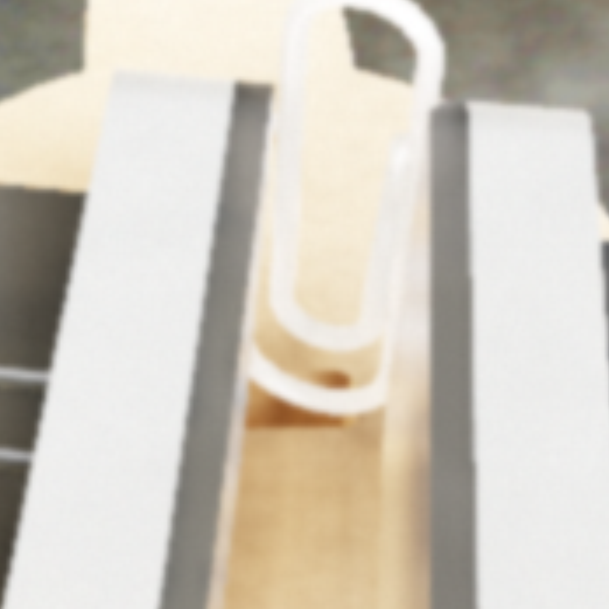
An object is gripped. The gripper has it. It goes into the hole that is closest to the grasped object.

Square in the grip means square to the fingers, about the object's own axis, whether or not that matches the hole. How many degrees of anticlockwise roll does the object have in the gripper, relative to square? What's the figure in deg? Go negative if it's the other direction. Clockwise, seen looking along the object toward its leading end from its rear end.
-13

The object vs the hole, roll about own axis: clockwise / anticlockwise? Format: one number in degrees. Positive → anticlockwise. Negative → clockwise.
-22

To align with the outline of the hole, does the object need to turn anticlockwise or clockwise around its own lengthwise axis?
anticlockwise

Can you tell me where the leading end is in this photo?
(309, 403)

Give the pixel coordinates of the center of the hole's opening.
(249, 400)

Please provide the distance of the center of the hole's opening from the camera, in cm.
13.2 cm

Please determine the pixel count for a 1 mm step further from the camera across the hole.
17.6

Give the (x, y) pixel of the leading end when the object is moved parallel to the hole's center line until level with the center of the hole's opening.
(307, 413)
